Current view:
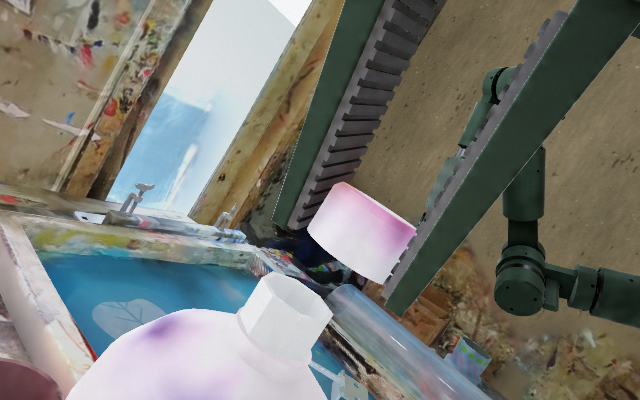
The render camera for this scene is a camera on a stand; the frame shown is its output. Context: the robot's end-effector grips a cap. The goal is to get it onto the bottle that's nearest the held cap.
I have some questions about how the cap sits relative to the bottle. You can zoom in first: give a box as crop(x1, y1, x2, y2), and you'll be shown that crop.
crop(240, 140, 470, 370)
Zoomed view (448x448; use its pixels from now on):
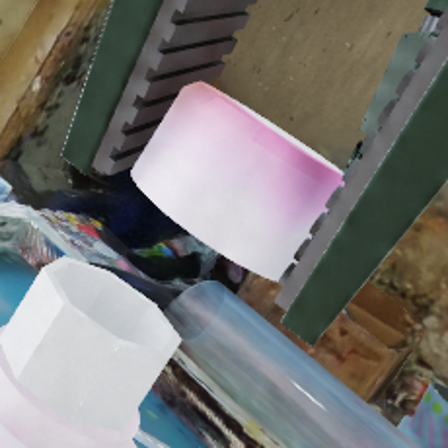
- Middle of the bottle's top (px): (114, 304)
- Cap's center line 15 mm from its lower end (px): (270, 133)
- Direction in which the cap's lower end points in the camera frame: [-0.53, 0.84, 0.12]
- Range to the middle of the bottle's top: 10.9 cm
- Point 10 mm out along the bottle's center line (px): (151, 245)
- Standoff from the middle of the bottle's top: 17 mm
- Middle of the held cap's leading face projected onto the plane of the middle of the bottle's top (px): (149, 318)

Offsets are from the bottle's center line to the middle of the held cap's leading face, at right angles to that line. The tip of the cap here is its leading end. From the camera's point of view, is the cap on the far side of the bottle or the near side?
The far side

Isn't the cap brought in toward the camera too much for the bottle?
No

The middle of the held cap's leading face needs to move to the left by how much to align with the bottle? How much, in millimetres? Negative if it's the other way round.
+5

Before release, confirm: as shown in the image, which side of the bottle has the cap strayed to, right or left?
Right

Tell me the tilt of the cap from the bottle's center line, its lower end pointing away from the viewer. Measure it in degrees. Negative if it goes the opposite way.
0
